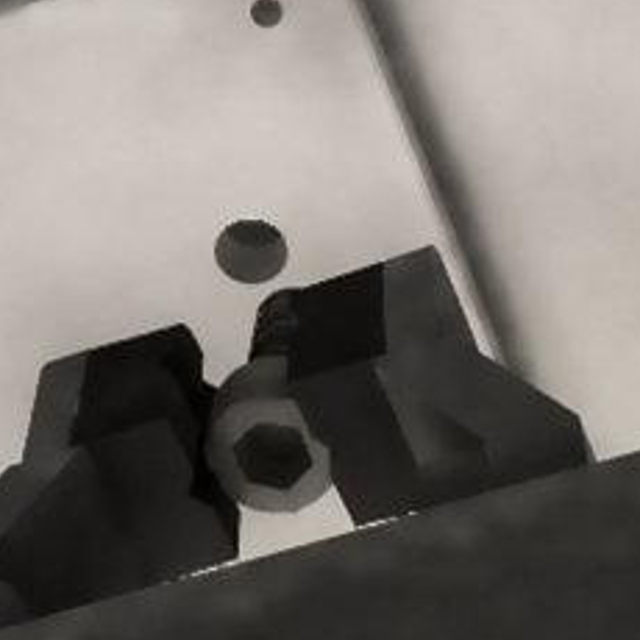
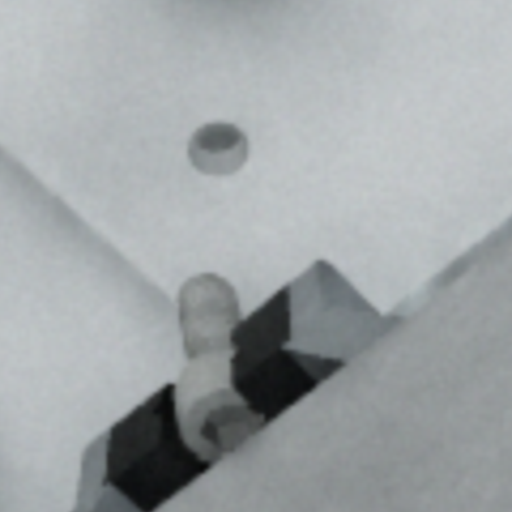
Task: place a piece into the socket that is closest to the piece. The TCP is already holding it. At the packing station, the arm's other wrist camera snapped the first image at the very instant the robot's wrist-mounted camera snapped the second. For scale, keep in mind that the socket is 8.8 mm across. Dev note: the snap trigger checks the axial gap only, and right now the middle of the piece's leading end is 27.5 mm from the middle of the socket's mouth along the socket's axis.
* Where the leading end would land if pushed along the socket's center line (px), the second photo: (200, 207)
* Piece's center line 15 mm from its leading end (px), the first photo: (283, 387)

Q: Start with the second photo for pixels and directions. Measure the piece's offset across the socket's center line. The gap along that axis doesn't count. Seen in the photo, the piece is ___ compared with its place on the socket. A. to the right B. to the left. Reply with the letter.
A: B

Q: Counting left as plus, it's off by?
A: 3.5 mm
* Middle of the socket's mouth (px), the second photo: (218, 150)
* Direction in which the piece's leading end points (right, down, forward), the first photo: [0.09, -0.29, 0.95]
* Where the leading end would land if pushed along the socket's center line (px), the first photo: (301, 196)
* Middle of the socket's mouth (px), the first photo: (251, 252)
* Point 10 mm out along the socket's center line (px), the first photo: (246, 295)
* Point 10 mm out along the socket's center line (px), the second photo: (221, 179)
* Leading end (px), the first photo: (294, 319)
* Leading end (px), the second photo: (206, 297)

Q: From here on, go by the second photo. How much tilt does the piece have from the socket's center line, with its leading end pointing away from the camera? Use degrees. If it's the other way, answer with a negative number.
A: -5

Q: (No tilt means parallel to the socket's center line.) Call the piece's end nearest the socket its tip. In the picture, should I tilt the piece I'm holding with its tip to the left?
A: No

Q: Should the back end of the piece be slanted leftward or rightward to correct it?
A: It should be slanted leftward.

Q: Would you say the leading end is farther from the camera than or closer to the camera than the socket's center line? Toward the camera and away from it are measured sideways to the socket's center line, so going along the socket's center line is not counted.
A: Farther

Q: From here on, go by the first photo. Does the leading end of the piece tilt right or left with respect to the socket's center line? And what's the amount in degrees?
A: 3° right

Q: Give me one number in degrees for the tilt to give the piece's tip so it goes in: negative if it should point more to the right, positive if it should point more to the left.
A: +3°

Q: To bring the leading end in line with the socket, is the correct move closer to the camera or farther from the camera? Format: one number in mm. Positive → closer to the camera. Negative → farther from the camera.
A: -8.3

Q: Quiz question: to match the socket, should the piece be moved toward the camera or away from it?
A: Away from it
